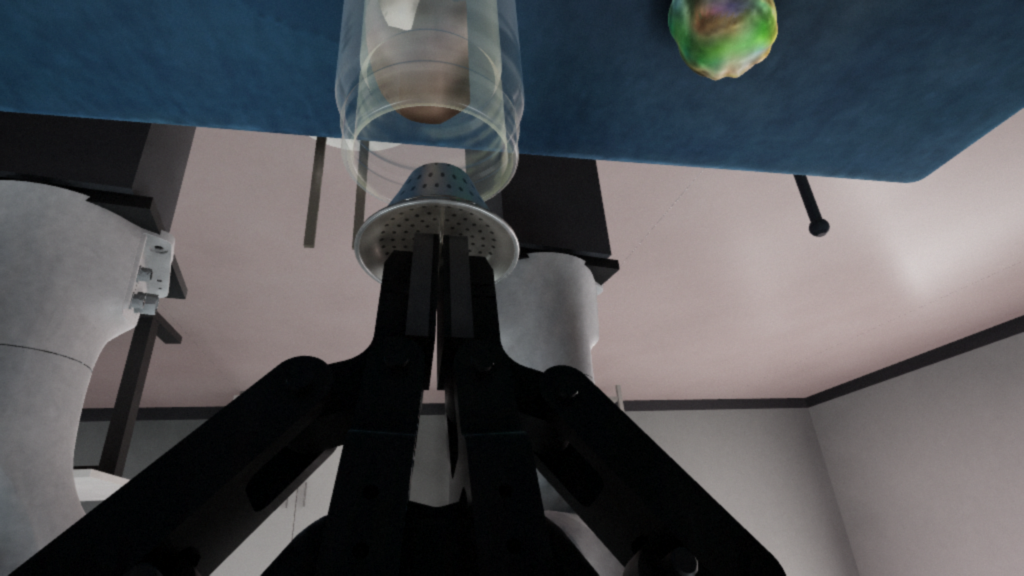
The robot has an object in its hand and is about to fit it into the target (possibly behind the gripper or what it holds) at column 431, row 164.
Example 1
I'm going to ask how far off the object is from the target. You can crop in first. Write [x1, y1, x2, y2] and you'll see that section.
[260, 0, 580, 320]
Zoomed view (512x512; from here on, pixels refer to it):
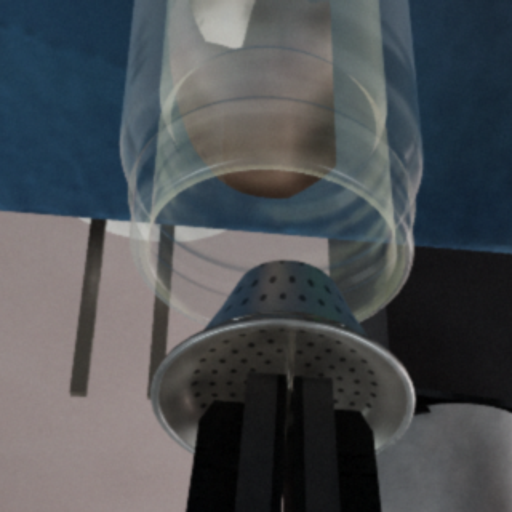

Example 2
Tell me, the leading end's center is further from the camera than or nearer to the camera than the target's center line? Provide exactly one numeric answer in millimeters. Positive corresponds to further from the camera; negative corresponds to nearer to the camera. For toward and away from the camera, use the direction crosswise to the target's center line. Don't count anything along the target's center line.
0.3

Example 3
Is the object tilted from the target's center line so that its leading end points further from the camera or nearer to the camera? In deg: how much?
Further, 7 degrees

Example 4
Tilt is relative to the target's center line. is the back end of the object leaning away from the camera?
no
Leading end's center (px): [287, 297]
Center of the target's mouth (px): [275, 263]
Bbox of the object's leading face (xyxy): [233, 257, 341, 333]
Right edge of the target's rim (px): [397, 266]
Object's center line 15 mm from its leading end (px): [286, 356]
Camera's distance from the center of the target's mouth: 17.6 cm
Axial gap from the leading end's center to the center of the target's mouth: 8.2 mm
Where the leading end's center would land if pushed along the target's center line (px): [287, 264]
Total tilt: 7 degrees
